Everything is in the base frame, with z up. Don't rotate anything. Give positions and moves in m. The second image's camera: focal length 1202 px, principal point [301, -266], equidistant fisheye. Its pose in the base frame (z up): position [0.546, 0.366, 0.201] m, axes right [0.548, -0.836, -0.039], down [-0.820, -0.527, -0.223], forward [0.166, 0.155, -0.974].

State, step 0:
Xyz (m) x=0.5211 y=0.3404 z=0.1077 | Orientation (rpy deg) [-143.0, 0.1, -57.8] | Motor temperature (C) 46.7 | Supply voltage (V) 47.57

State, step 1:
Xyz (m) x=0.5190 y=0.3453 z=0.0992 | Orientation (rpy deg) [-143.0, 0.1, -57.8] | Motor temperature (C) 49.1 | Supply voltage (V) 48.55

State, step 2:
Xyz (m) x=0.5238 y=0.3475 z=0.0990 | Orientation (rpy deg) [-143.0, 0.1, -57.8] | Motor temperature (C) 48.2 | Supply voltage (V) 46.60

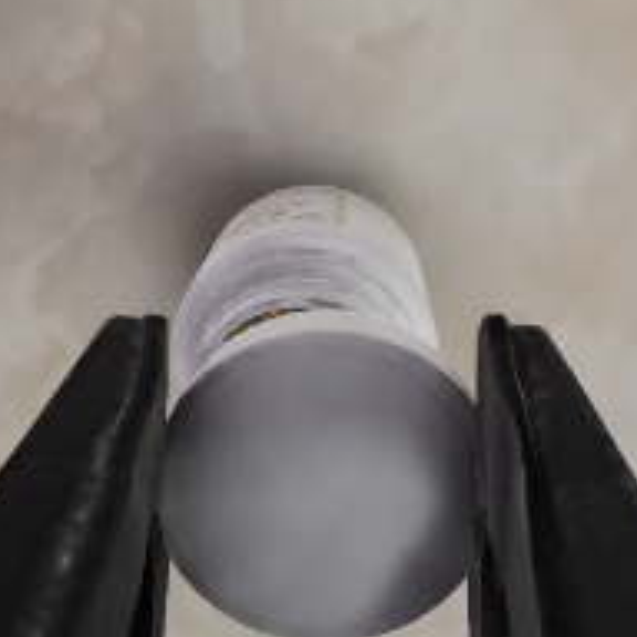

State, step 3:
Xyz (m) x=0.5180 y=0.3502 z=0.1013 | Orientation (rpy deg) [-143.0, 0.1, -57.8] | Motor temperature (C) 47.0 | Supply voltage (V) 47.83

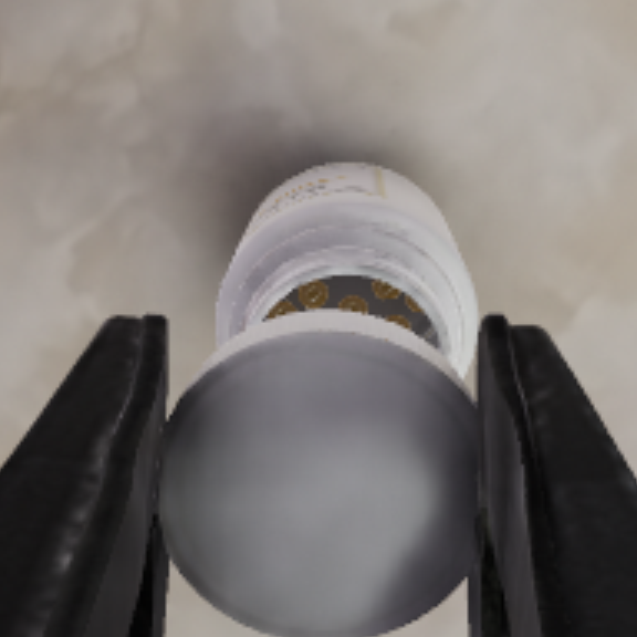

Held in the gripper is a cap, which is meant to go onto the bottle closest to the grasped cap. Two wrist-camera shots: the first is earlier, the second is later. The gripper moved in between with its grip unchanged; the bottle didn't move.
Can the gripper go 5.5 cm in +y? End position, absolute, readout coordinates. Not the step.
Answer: x=0.5180 y=0.4052 z=0.1013
